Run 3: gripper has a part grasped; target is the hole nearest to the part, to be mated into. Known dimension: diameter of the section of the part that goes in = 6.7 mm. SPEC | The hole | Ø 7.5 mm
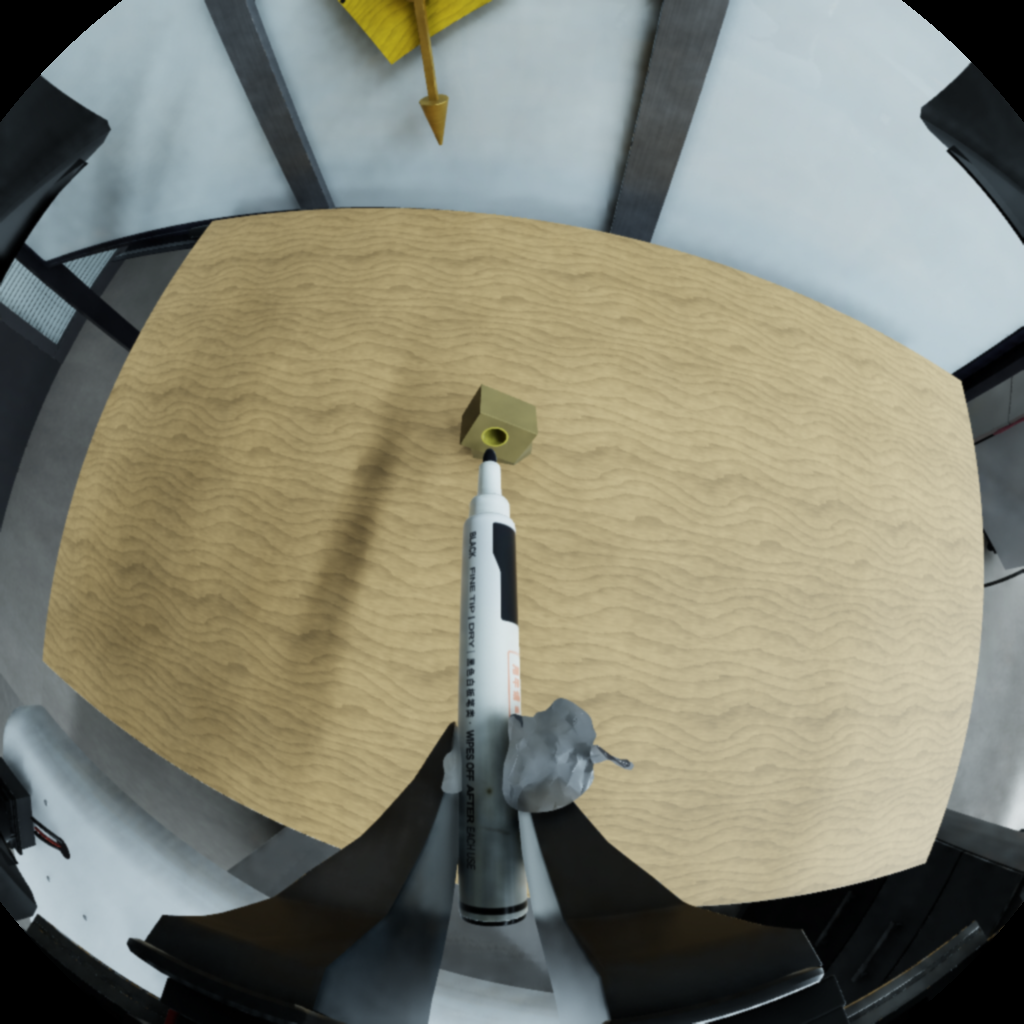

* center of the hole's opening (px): [494, 437]
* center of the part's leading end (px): [489, 449]
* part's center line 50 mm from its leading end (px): [489, 600]
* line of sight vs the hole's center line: 44 deg
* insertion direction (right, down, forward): [-0.02, -0.81, 0.59]
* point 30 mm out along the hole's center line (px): [494, 511]
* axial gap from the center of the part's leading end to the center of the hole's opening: 0.0059 m
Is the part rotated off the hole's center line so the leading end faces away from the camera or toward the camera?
toward
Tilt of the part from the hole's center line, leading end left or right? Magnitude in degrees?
0 deg
